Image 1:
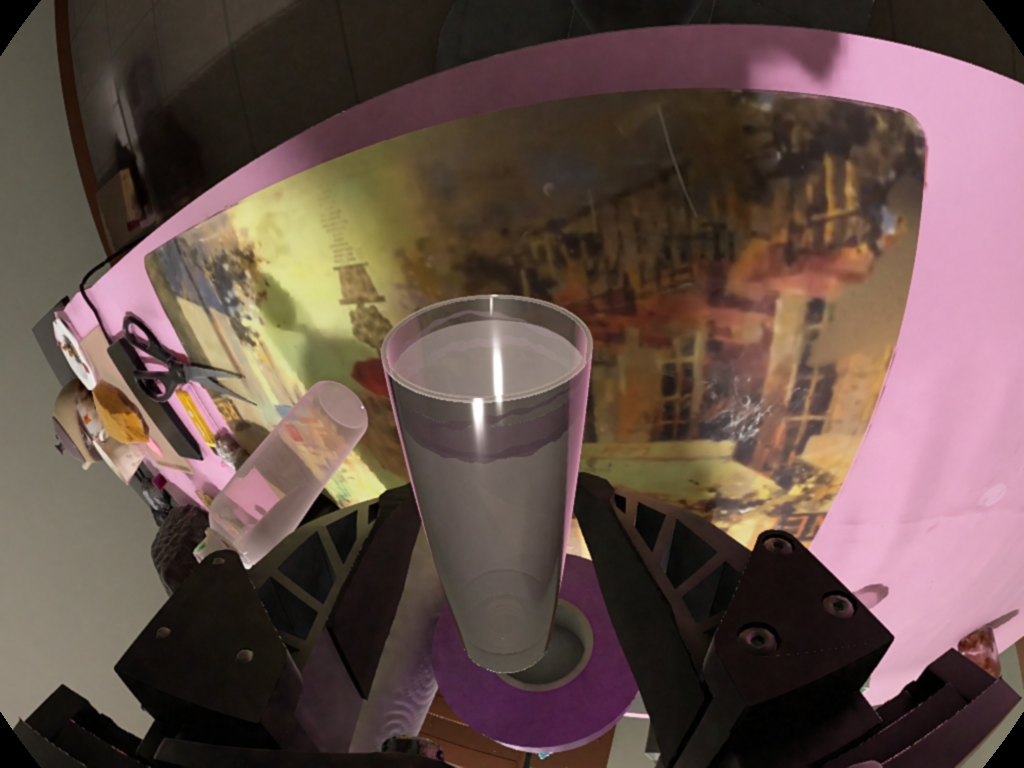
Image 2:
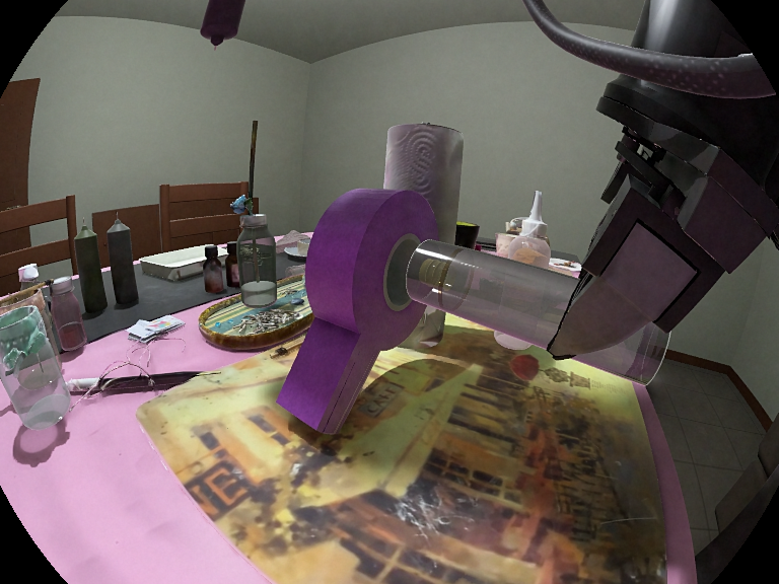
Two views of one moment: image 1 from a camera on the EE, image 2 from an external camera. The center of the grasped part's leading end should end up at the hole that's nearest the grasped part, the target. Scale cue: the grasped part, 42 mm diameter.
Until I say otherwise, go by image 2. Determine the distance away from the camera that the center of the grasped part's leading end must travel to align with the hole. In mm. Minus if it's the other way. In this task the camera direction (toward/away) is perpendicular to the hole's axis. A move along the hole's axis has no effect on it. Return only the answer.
-14.6
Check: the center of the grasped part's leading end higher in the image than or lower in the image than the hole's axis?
higher
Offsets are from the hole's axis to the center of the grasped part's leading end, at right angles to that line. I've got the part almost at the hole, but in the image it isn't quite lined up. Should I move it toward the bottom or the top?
bottom
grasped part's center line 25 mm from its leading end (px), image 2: (457, 280)
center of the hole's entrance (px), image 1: (538, 641)
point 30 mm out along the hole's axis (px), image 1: (531, 618)
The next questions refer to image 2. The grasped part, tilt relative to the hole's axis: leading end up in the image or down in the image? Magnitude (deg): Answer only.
4° up
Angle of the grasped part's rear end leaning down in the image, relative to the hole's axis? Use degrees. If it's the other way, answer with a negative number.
4
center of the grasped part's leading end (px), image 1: (505, 631)
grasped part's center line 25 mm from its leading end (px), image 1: (504, 610)
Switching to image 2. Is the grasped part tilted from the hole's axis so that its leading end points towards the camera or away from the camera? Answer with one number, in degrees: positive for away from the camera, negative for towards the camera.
7
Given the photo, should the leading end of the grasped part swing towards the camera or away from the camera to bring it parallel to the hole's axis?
towards
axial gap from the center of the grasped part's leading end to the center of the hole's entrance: 6.3 mm
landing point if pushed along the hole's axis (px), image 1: (507, 635)
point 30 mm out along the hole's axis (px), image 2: (449, 282)
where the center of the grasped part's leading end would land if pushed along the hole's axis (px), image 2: (416, 268)
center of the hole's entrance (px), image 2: (405, 272)
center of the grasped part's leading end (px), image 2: (425, 270)
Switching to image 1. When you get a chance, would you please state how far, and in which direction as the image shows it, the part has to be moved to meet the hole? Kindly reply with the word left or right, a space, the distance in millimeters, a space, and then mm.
right 12.4 mm
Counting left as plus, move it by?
-12.4 mm
